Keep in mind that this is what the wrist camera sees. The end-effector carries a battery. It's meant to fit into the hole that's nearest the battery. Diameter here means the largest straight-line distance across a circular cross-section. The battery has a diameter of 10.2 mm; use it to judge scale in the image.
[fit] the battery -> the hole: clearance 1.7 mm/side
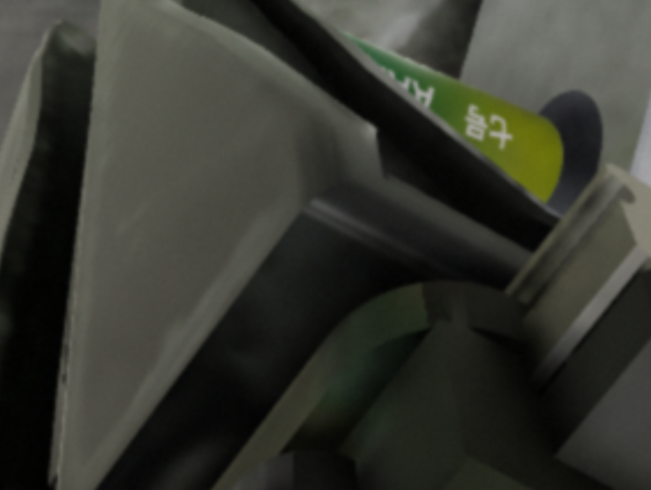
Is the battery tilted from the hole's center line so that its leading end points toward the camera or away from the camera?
away
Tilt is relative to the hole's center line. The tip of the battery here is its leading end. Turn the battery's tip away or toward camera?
toward
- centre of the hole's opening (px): [556, 159]
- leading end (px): [527, 169]
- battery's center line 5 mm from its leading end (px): [488, 153]
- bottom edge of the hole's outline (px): [532, 228]
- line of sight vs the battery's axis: 50°
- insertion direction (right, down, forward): [0.84, 0.35, 0.42]
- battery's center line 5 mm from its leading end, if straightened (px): [484, 153]
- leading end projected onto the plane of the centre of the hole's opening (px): [550, 177]
